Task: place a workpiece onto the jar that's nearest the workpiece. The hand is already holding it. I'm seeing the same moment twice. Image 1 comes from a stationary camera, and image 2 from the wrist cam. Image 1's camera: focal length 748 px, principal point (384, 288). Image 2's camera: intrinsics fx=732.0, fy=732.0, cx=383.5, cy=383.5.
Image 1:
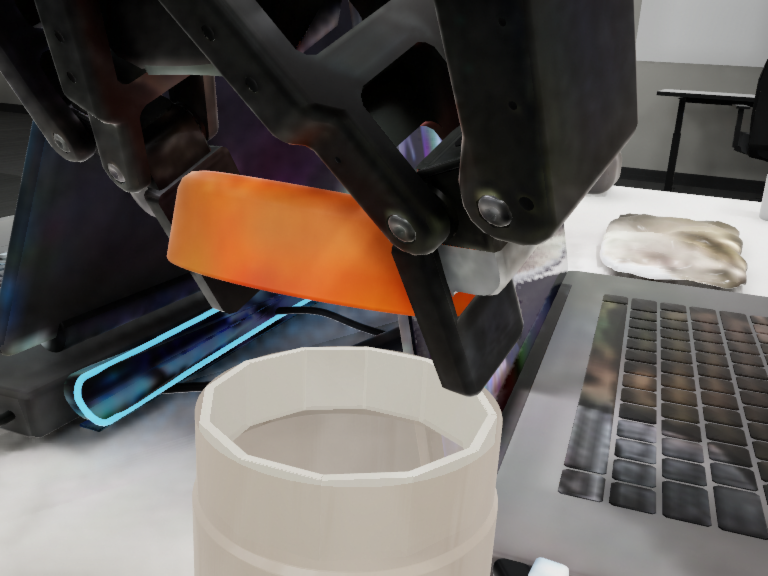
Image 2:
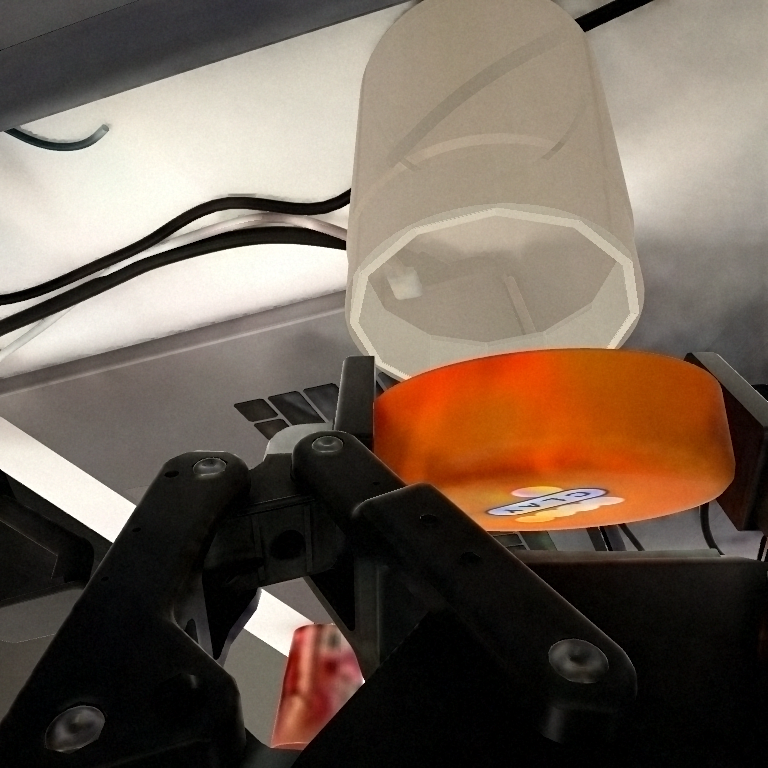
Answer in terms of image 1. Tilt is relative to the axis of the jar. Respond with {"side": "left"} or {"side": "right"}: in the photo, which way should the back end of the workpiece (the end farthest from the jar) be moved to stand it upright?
{"side": "left"}
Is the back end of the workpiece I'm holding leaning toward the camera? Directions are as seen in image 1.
No.
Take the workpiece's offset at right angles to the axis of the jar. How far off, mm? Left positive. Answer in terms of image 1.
4 mm
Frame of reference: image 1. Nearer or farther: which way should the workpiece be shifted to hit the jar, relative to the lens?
Nearer
